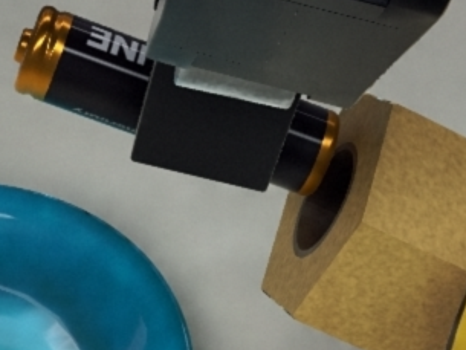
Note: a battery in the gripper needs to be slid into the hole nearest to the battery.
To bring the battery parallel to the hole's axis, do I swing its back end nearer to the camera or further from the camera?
Nearer
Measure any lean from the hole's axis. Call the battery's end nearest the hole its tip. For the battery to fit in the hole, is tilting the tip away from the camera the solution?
Yes
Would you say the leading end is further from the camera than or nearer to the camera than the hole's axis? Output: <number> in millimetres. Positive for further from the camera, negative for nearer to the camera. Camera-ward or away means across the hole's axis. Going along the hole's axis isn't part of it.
4
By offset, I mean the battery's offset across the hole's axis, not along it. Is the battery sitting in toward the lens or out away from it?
out
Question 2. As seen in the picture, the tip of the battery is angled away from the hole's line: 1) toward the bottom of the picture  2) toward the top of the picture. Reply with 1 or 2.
2
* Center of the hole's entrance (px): (324, 199)
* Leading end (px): (324, 155)
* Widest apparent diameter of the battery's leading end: 90 px
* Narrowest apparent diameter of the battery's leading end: 18 px
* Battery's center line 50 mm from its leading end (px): (19, 44)
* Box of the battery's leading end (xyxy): [307, 113, 342, 198]
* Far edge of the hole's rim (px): (309, 191)
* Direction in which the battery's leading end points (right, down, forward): [0.92, 0.33, 0.18]
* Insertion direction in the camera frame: [0.87, 0.40, 0.29]
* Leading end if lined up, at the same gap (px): (315, 195)
